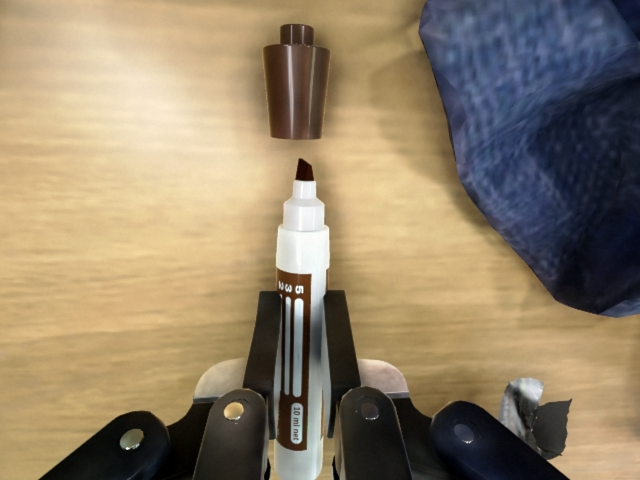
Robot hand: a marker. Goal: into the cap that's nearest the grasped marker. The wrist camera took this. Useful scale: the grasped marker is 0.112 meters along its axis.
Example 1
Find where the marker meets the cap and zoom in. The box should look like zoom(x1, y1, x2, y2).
zoom(240, 90, 400, 250)
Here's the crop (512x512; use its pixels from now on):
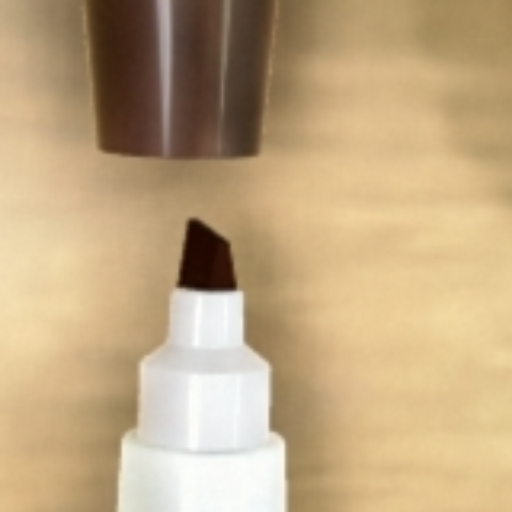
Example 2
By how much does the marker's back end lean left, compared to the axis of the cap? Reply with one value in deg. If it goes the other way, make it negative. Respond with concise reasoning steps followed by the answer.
Leading end at (205, 218)
20 mm back along its center line: (200, 429)
If it were straight, that would be at (201, 424)
The difference has a component of 1.2 px left
At about 10.19 px/mm, that's 1.2 / 10.19 = 0.1 mm
Its back end leans asin(0.1 / 20) = 0° that way
Answer: 0
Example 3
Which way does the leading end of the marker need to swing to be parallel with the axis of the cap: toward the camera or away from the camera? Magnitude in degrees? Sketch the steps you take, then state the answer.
Leading end at (205, 218)
20 mm back along its center line: (200, 429)
If it were straight, that would be at (201, 424)
The difference has a component of 6.4 px toward the camera
At about 3.13 px/mm, that's 6.4 / 3.13 = 2.0 mm
Its back end leans asin(2.0 / 20) = 6° that way, so its leading end points away from the camera
Answer: Toward, 6°
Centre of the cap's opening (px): (179, 152)
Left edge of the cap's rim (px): (103, 150)
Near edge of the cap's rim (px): (178, 158)
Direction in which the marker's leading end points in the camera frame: [0.03, -0.97, -0.25]
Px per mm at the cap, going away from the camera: 0.8
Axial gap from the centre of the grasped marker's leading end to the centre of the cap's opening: 5.7 mm
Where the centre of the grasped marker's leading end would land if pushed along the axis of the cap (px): (206, 155)
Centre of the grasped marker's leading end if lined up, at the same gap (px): (178, 214)
